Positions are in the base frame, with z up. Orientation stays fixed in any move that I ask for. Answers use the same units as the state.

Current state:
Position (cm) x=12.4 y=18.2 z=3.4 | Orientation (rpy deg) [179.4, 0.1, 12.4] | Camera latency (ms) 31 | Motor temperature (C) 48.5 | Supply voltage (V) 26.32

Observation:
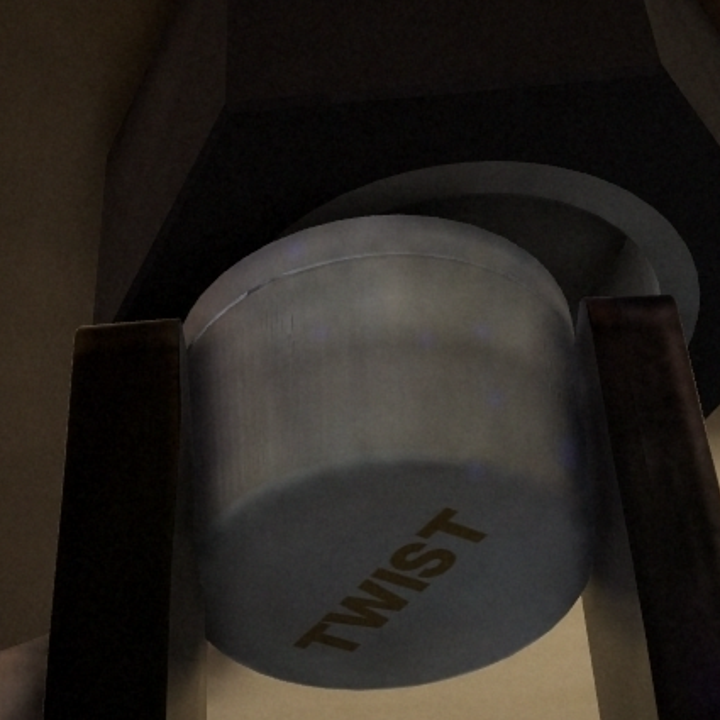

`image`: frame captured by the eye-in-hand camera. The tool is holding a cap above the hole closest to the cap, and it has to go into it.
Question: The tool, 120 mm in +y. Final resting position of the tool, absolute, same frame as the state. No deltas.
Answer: x=12.4 y=30.2 z=3.4

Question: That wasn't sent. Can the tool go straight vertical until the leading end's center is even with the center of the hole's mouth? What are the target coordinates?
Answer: x=12.4 y=18.2 z=3.0
